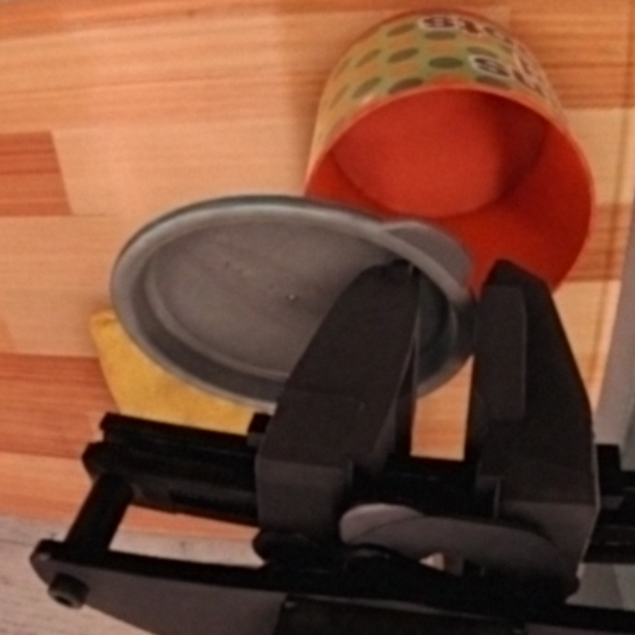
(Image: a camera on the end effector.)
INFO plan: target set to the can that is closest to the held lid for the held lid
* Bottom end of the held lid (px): (295, 300)
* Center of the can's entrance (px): (450, 222)
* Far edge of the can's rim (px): (441, 333)
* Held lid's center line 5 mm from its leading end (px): (292, 323)
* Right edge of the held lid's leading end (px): (449, 308)
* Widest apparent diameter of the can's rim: 285 px
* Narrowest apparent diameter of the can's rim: 243 px
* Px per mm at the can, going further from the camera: 4.0

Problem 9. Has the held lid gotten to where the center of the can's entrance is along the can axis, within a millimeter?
No
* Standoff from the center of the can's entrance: 29.0 mm
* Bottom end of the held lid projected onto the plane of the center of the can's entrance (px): (309, 216)

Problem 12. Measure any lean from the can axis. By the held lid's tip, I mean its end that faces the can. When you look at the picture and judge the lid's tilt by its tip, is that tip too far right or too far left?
The tip is too far right.

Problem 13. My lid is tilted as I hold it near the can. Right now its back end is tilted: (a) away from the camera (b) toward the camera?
a

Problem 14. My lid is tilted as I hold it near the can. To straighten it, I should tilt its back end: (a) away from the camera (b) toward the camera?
b
